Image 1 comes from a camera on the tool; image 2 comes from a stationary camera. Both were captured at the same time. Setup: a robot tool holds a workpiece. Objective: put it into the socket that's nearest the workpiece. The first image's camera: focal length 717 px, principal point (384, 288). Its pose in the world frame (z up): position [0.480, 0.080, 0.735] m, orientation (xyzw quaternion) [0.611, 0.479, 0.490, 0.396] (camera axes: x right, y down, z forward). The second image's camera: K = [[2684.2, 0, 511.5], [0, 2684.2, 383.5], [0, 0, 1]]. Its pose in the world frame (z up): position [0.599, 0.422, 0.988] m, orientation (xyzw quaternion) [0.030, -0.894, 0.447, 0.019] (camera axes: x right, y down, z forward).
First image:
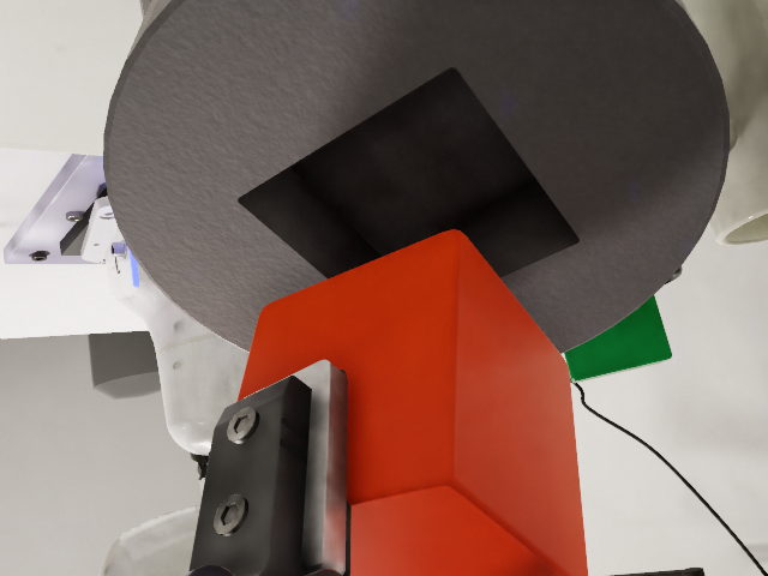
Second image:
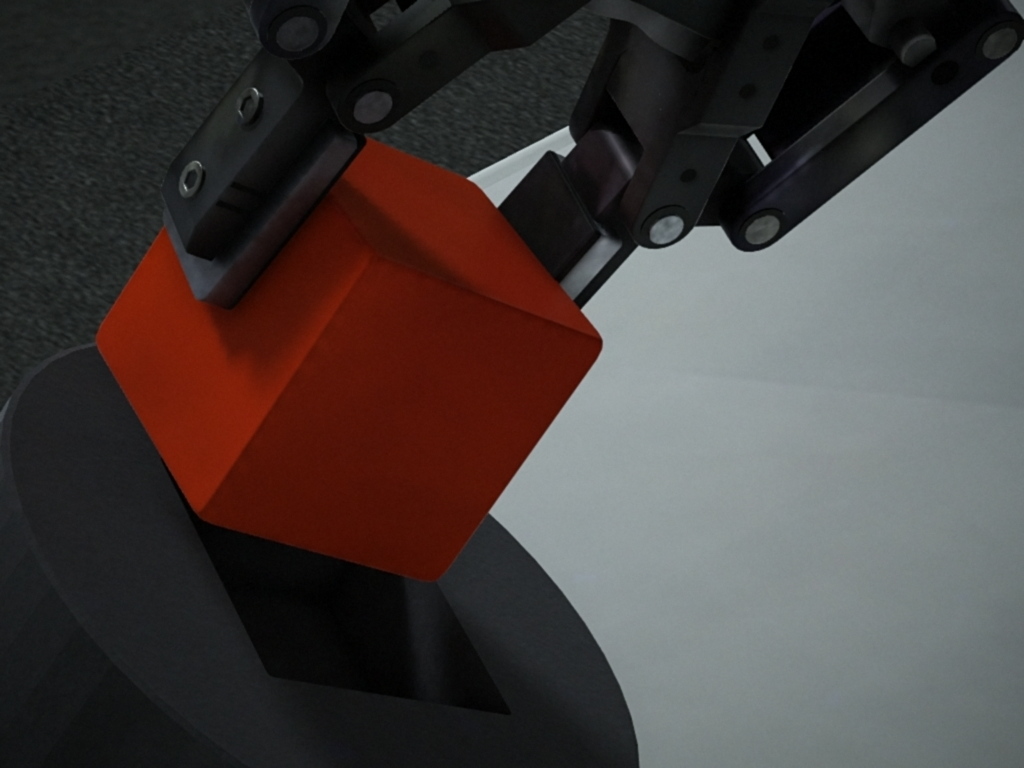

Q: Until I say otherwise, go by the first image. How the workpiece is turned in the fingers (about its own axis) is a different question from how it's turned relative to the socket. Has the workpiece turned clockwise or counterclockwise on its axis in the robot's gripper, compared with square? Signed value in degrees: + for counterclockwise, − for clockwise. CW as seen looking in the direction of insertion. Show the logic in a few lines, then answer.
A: Across its leading end, its midline runs from (330, 364) to (520, 300)
Square in the fingers, that would run from (329, 364) to (520, 300)
So it's rolled about 0°
So: 0

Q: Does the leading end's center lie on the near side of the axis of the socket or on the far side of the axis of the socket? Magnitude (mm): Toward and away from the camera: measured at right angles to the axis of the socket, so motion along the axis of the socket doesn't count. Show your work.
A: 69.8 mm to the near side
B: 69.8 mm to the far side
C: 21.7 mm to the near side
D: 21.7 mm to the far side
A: The first image: leading end at (418, 334), socket at (414, 221)
The second image: leading end at (263, 463), socket at (336, 586)
Let g be the gap along the axis, d the offset away from the first image's camera, and s the offset to the right in the first image
s ≈ -0.3 mm
In the first image it looks 24.6 mm out along the axis: 0.69 g + 0.73 d = 24.6
In the second image it looks 8.9 mm out along the axis: 0.88 g - 0.11 d - 0.46 s = 8.9
Solving: g = 12.7 mm, d = 21.7 mm
So: D

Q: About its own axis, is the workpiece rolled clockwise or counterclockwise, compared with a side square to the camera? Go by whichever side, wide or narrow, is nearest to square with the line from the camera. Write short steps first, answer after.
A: Across its leading end, its midline runs from (330, 364) to (520, 300)
Square to the camera, that would run from (307, 326) to (530, 342)
So it's rolled about 35° counterclockwise
So: counterclockwise

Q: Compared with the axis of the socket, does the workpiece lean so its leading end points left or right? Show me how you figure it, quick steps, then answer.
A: Leading end at (418, 334)
50 mm back along its center line: (402, 566)
If it were straight, that would be at (429, 566)
The difference has a component of 26.8 px left
At about 5.82 px/mm, that's 26.8 / 5.82 = 4.6 mm
Its back end leans asin(4.6 / 50) = 5° that way, so its leading end points right
So: right

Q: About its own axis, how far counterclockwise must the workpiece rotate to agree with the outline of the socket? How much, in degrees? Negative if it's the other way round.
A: 1

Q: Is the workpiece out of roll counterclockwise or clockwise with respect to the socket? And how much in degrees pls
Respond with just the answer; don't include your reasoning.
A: 1 degree clockwise
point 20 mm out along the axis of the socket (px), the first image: (417, 294)
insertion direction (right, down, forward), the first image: [-0.01, -0.75, 0.66]
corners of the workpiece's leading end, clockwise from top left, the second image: (89, 338), (320, 411), (438, 587), (197, 523)
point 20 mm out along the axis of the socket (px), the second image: (401, 498)
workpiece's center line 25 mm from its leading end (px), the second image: (345, 342)
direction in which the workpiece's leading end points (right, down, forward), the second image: [-0.55, 0.78, 0.30]
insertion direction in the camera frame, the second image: [-0.56, 0.74, 0.38]
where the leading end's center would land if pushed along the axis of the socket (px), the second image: (223, 519)
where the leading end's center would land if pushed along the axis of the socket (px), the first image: (416, 291)
